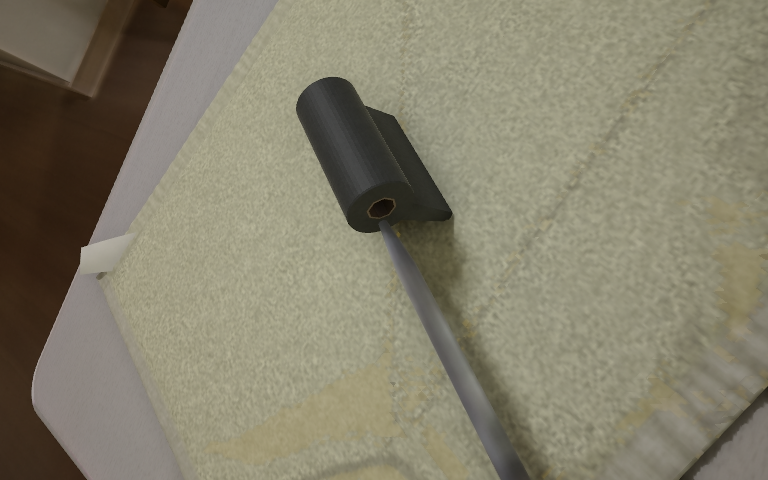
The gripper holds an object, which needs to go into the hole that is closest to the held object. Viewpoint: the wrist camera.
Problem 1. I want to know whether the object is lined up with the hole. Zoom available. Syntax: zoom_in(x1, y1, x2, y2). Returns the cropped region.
zoom_in(290, 160, 430, 300)
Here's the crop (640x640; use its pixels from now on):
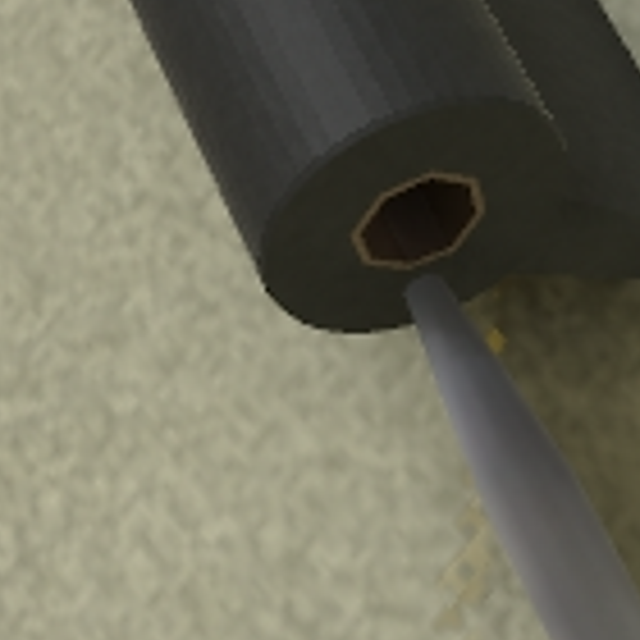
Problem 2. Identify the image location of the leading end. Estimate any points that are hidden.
(421, 284)
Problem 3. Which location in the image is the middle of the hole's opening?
(418, 223)
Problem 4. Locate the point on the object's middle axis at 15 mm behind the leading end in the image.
(511, 462)
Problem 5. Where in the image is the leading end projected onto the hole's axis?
(428, 240)
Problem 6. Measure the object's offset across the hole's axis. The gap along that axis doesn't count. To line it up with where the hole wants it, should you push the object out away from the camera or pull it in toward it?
Pull in
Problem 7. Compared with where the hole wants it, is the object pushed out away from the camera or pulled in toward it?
Pushed out
